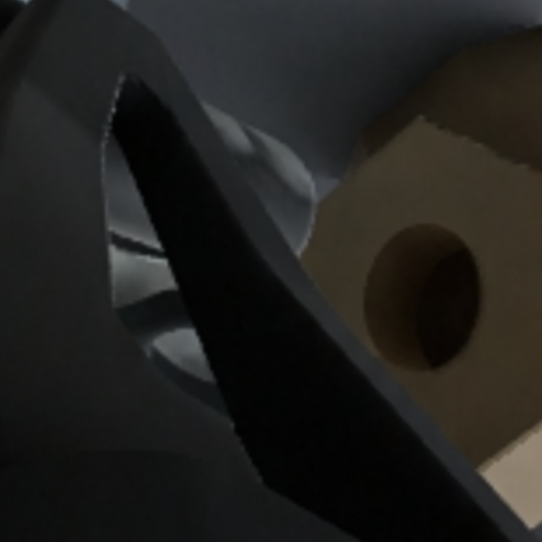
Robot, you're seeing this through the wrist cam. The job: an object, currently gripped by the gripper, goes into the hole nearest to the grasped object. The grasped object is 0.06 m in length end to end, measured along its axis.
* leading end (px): [273, 218]
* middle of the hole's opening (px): [419, 295]
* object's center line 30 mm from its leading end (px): [106, 144]
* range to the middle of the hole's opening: 16.8 cm
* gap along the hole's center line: 30 mm
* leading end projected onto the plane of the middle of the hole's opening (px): [413, 275]
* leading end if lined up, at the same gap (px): [278, 240]
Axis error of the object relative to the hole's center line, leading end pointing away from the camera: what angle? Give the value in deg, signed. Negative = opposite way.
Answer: 4
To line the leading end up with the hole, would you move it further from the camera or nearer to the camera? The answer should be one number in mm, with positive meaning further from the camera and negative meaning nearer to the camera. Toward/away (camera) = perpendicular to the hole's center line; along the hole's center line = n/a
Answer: -2
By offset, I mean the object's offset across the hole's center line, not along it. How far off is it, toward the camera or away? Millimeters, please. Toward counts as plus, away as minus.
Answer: -2 mm
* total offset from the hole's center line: 3 mm
